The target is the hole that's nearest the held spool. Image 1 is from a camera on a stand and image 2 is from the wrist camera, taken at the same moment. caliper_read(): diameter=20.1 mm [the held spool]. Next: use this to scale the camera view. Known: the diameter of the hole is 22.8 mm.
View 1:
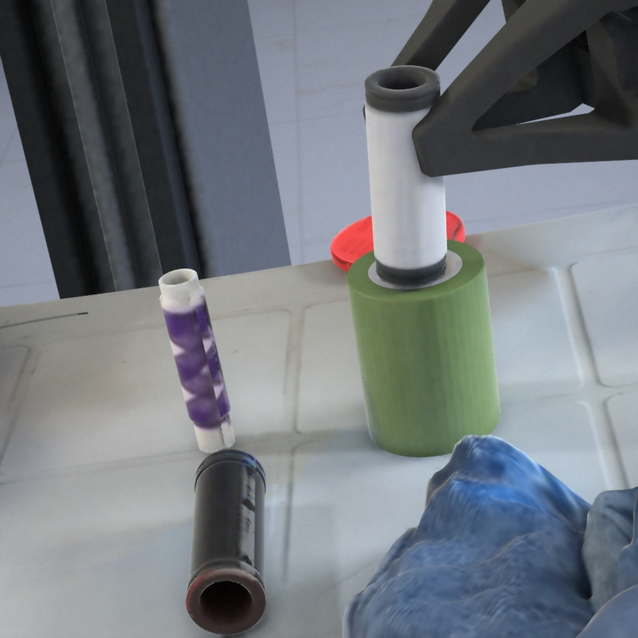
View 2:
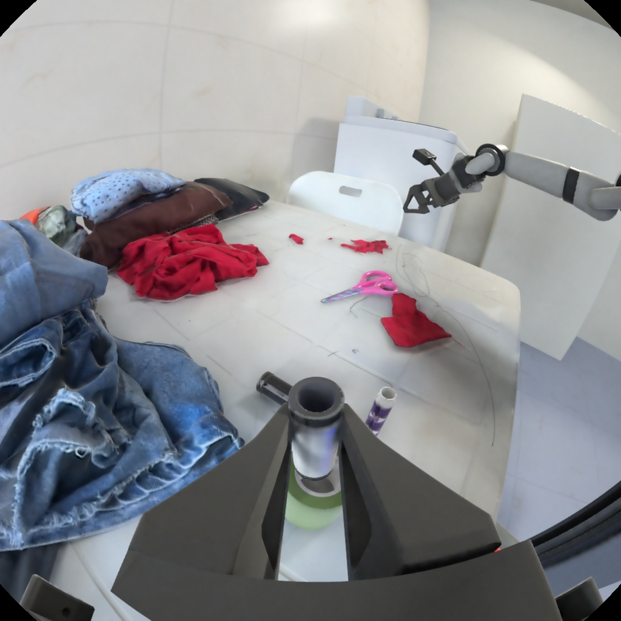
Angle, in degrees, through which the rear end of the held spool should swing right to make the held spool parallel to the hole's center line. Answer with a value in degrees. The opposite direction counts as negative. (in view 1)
-4

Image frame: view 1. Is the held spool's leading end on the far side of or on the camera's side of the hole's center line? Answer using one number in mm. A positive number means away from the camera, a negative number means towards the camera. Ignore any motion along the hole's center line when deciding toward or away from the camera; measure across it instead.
-5.5

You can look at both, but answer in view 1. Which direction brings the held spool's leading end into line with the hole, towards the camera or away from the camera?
away

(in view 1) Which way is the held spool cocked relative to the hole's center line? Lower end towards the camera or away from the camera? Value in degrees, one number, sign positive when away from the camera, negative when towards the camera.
4

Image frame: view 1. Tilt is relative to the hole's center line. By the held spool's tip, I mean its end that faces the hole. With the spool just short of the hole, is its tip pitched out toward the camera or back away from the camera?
Back away from the camera
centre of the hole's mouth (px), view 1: [415, 267]
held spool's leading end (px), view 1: [411, 270]
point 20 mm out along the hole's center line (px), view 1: [406, 202]
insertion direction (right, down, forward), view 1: [0.14, 0.88, 0.45]
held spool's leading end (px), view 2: [314, 464]
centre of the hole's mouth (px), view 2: [321, 472]
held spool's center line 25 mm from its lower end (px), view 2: [315, 440]
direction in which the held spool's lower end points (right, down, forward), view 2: [0.00, 0.82, 0.57]
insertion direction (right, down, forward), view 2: [-0.10, 0.83, 0.55]
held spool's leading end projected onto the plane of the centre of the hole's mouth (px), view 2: [313, 465]
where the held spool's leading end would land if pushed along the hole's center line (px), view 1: [412, 276]

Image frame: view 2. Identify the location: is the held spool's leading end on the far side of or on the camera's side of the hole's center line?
far side

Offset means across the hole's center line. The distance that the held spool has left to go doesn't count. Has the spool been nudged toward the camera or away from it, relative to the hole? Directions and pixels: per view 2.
Away from it
